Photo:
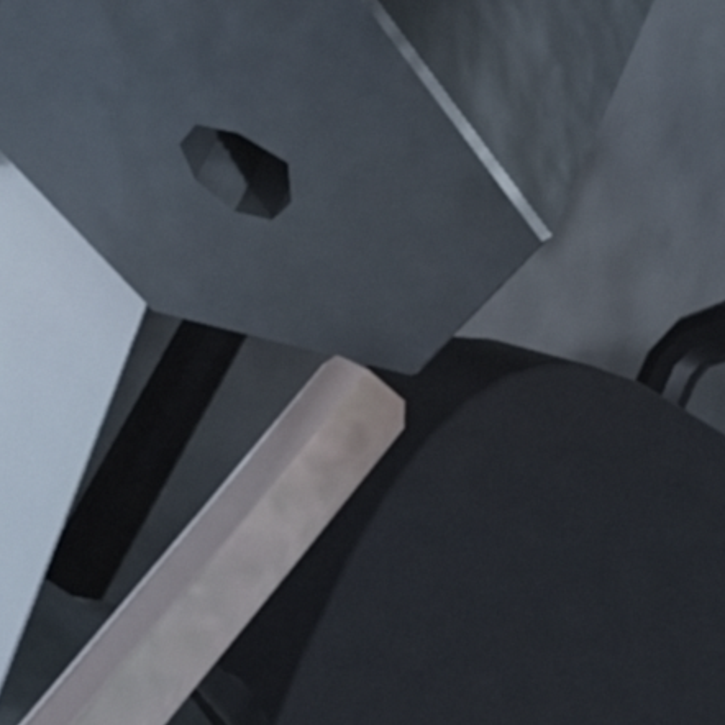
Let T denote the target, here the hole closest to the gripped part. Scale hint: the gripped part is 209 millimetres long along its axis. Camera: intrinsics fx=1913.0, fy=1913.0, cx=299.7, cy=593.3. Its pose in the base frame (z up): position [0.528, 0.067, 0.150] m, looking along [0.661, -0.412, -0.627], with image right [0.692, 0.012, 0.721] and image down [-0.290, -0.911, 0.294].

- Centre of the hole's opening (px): (238, 173)
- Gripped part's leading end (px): (364, 395)
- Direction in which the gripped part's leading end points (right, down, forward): [0.58, -0.73, 0.36]
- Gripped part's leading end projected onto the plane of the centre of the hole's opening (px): (428, 259)
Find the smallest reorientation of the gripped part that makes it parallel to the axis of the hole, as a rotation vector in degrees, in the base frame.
[-6, 10, 5]
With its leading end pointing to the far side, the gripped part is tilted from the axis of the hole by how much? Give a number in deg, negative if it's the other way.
-4
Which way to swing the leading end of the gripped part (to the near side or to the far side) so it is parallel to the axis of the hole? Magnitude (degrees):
Far side, 4 deg
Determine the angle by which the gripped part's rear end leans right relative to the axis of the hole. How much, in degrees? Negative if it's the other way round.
-13
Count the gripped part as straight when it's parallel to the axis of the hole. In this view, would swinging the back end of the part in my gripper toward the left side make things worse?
Yes
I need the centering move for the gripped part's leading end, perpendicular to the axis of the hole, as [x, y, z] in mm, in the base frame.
[-7.1, 5.1, -11.0]
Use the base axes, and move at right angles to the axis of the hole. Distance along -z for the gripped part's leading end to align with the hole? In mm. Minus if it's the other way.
11
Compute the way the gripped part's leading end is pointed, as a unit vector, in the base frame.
[0.85, 0.52, -0.02]
